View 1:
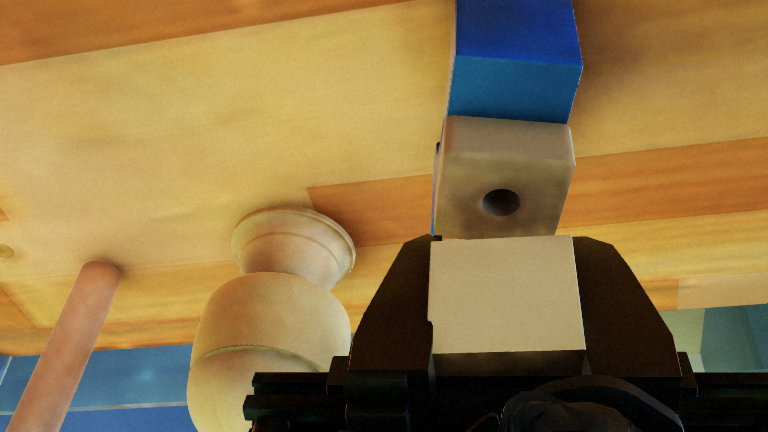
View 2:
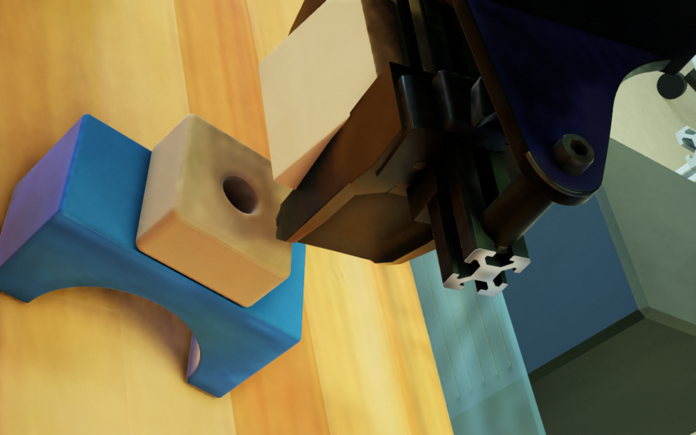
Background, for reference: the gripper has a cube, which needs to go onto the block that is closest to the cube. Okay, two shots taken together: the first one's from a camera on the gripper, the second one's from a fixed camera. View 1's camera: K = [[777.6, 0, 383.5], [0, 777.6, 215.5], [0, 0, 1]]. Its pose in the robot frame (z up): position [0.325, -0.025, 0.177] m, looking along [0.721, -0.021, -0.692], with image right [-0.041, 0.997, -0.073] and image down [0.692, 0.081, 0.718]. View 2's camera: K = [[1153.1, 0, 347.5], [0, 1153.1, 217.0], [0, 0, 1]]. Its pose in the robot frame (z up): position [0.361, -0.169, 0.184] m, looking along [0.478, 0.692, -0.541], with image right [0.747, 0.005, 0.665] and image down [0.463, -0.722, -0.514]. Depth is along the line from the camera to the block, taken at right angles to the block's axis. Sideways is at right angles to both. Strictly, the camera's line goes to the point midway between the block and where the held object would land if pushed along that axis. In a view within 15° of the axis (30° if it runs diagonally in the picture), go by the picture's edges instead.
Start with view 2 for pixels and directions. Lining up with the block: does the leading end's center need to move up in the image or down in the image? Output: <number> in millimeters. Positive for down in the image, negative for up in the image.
-3.4

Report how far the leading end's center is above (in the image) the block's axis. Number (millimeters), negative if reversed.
-3.4

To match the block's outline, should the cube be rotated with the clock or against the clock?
with

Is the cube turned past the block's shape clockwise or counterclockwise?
counterclockwise

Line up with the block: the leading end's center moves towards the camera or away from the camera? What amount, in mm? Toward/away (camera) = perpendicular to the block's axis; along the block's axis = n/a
Towards, 2.6 mm
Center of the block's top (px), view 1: [501, 203]
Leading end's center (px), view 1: [503, 280]
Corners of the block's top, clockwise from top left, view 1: [443, 151], [578, 162], [552, 249], [432, 239]
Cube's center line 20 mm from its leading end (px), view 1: [506, 356]
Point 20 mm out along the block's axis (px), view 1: [503, 267]
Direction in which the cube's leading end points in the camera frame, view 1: [0.07, -0.72, 0.69]
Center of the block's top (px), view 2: [240, 192]
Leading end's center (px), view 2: [321, 146]
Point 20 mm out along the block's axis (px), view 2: [303, 138]
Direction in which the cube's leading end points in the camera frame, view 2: [-0.67, 0.51, 0.54]
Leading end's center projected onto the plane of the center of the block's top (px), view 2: [257, 200]
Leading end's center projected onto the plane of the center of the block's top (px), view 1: [500, 215]

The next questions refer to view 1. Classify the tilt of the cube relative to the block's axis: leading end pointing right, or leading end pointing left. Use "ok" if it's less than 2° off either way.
ok

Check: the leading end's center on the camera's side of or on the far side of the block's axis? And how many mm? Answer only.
Far side, 4.3 mm

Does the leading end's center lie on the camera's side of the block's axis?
No
